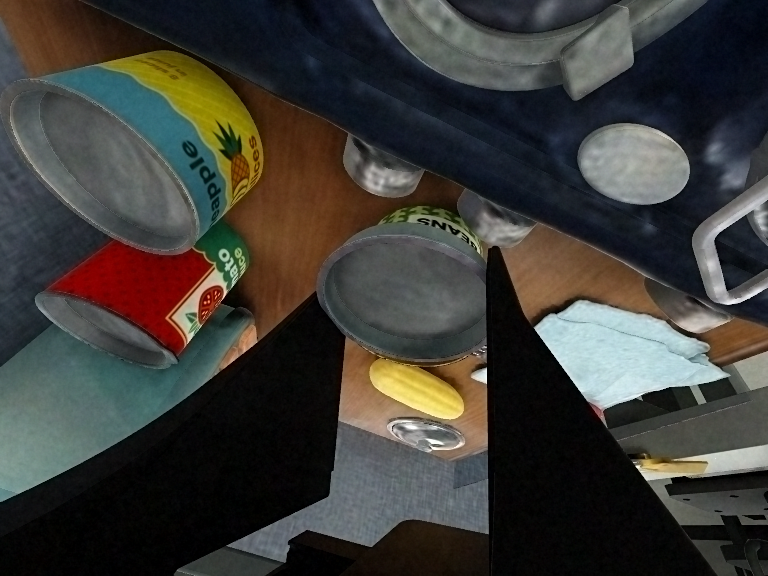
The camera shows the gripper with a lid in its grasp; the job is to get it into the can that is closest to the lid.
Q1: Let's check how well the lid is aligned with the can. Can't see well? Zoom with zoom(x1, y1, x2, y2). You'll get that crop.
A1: zoom(160, 0, 630, 470)
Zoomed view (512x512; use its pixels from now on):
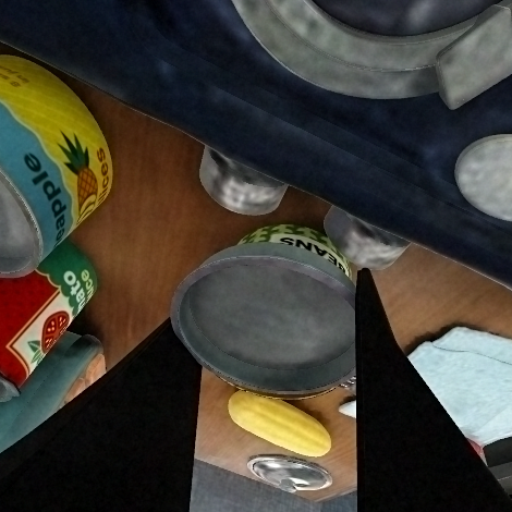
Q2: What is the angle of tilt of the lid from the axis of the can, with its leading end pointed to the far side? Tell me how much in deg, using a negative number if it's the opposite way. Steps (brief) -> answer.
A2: If it were straight, the lid would be seen about 47° from end-on
It's seen about 47° from end-on
Its back end leans 47 - 47 = 0°
Answer: 0
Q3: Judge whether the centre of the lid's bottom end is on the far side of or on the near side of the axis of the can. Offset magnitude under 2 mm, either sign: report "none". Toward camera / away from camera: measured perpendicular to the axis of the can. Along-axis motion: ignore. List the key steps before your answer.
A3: Leading end at (271, 315), can at (270, 359)
Gap along the axis ≈ 2.8 mm
Pushed straight in, it lands at (273, 309)
Its miss has a component of 49.0 px to the near side
Scale that way ≈ 1.68 px/mm
Offset = 49.0 / 1.68 = 29.2 mm
Answer: Near side
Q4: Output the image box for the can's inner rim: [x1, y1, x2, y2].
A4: [199, 306, 347, 398]
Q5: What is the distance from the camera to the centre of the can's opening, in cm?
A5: 13.5 cm
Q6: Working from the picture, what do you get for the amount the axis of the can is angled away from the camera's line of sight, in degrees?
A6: 55°
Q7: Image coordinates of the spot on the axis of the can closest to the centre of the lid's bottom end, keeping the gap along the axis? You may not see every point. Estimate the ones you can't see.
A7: (269, 365)
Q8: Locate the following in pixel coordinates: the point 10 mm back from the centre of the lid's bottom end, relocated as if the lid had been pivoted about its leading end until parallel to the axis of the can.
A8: (267, 338)
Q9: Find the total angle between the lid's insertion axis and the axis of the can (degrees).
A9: 0°
